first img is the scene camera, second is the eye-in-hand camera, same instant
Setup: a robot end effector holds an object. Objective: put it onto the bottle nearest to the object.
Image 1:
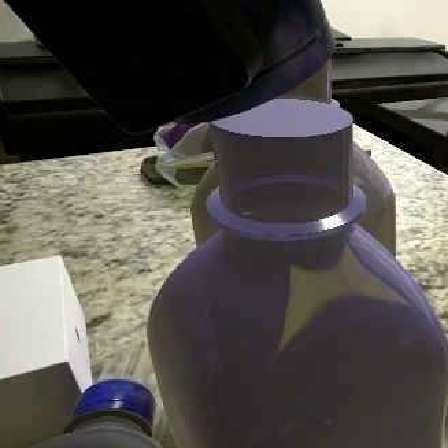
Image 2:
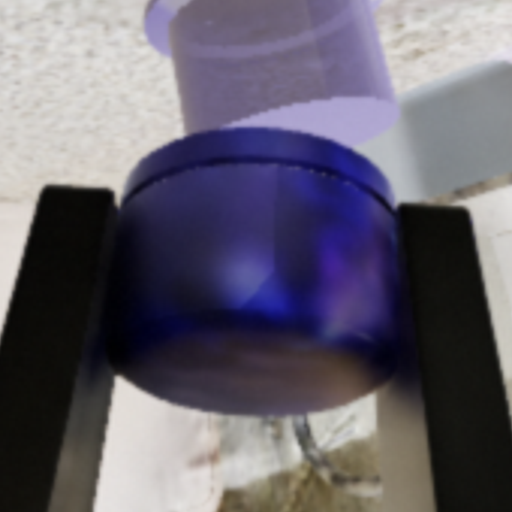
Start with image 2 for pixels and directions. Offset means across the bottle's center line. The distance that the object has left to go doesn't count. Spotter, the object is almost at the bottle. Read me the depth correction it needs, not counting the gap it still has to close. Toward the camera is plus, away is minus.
-4 mm

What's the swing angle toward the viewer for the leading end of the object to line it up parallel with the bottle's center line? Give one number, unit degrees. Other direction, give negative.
20.4

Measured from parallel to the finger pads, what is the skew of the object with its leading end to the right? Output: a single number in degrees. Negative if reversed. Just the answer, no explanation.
-0.2

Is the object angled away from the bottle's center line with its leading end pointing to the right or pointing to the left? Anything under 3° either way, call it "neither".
right

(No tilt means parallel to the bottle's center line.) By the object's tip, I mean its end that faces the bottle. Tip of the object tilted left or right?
Right
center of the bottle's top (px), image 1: (283, 115)
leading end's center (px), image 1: (250, 74)
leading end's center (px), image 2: (258, 208)
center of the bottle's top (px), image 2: (295, 139)
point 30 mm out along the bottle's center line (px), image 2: (352, 400)
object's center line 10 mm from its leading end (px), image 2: (255, 291)
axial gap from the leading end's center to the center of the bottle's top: 8 mm
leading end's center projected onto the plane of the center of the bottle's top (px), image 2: (245, 140)
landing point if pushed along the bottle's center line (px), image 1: (255, 122)
